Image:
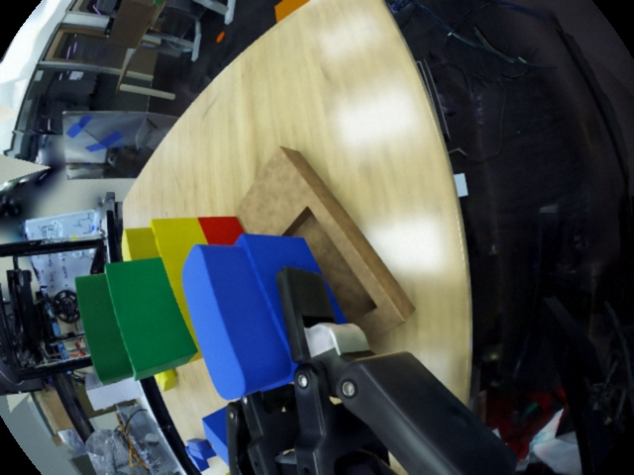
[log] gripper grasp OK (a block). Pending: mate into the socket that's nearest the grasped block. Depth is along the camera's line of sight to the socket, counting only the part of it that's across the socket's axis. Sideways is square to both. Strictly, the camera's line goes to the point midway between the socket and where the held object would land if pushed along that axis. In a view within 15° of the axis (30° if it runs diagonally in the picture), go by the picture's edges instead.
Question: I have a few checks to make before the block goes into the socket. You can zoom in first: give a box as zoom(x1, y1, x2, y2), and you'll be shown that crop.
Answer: zoom(140, 120, 470, 450)
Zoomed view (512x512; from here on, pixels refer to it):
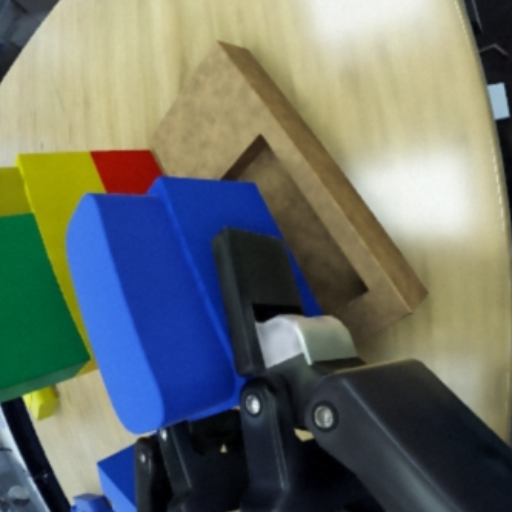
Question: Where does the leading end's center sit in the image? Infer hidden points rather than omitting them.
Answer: (265, 284)
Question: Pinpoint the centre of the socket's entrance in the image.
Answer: (281, 235)
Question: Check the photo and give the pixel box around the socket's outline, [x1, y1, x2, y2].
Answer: [211, 132, 369, 333]
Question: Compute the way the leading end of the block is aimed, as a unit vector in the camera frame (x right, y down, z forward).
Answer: [0.65, 0.05, 0.76]
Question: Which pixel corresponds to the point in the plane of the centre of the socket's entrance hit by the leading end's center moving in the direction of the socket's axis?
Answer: (282, 277)
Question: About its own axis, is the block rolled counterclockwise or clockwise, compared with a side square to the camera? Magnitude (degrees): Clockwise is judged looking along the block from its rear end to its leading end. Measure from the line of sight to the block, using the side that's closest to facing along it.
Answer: Counterclockwise, 18°
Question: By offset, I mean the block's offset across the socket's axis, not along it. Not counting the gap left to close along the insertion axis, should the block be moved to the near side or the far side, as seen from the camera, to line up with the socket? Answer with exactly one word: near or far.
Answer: near
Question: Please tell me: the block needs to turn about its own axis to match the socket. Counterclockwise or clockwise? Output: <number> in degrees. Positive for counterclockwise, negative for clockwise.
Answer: 1
